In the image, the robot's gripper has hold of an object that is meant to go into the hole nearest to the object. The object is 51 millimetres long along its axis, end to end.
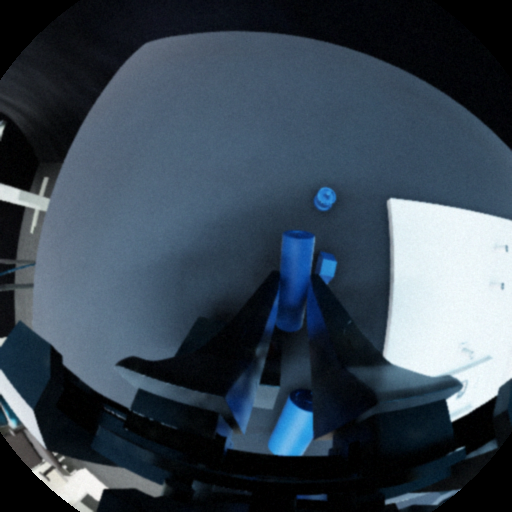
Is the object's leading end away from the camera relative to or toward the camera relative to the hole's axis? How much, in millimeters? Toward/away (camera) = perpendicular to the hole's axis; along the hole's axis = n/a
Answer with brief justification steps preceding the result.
Leading end at (288, 324), hole at (258, 347)
Gap along the axis ≈ 24.8 mm
Pushed straight in, it lands at (281, 355)
Its miss has a component of 3.8 px toward the camera
Scale that way ≈ 1.13 px/mm
Offset = 3.8 / 1.13 = 3.4 mm
=> 3.4 mm toward
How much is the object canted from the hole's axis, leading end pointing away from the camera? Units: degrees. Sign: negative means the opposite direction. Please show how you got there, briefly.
If it were straight, the object would be seen about 53° from end-on
It's seen about 51° from end-on
Its rear end leans 53 - 51 = 2° toward the camera, so its leading end points away from the camera
=> 2
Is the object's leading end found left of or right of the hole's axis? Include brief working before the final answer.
Leading end at (288, 324), hole at (258, 347)
Gap along the axis ≈ 24.8 mm
Pushed straight in, it lands at (281, 355)
Its miss has a component of 23.7 px right
Scale that way ≈ 1.63 px/mm
Offset = 23.7 / 1.63 = 14.5 mm
=> Right
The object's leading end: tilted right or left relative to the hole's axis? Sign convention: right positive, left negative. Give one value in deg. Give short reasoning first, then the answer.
Leading end at (288, 324)
50 mm back along its center line: (298, 234)
If it were straight, that would be at (306, 234)
The difference has a component of 7.8 px left
At about 2.24 px/mm, that's 7.8 / 2.24 = 3.5 mm
Its rear end leans asin(3.5 / 50) = 4° that way, so its leading end points right
=> 4
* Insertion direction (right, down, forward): [-0.10, 0.93, 0.35]
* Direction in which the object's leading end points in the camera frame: [-0.02, 0.93, 0.37]
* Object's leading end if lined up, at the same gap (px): (263, 316)
